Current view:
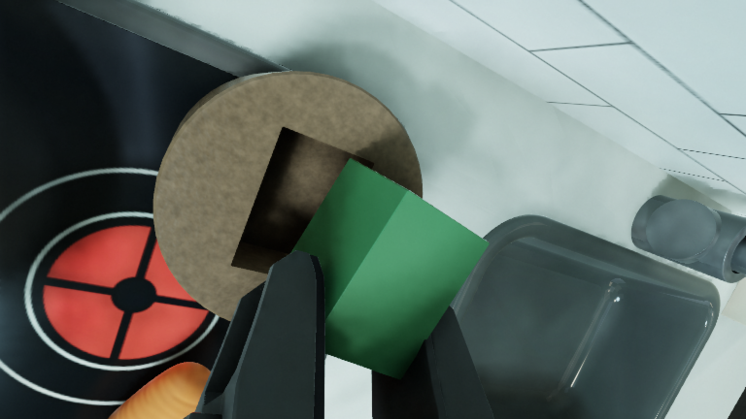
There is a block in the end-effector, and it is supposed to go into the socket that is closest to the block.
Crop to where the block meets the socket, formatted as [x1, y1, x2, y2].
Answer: [180, 50, 520, 390]
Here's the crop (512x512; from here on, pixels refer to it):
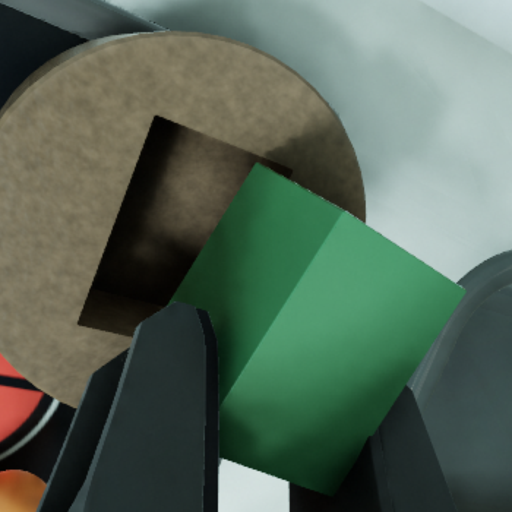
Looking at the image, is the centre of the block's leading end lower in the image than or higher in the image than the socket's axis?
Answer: Lower
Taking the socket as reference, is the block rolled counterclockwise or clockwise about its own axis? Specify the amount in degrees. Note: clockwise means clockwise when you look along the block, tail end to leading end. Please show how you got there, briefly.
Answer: Across its leading end, its midline runs from (205,359) to (308,195)
Matched to the socket, that would run from (221,364) to (294,187)
So it's rolled about 11° clockwise
=> Clockwise, 11°
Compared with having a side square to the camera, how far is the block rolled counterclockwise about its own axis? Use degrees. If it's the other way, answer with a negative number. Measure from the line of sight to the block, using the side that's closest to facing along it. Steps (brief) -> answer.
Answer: Across its leading end, its midline runs from (205,359) to (308,195)
Square to the camera, that would run from (184,345) to (327,212)
So it's rolled about 17° counterclockwise
=> 17
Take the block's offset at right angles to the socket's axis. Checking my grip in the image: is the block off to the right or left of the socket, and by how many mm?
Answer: Right, 12.7 mm
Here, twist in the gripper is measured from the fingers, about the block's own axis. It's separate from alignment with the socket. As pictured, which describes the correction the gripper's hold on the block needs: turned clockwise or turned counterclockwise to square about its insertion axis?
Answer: It needs to be turned counterclockwise.
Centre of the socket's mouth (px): (188,244)
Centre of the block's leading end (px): (256,278)
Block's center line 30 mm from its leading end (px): (319,345)
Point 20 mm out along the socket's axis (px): (216,281)
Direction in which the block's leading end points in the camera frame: [-0.37, -0.29, 0.88]
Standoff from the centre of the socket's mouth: 2.0 mm
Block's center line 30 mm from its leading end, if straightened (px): (319,344)
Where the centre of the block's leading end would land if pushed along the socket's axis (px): (253,274)
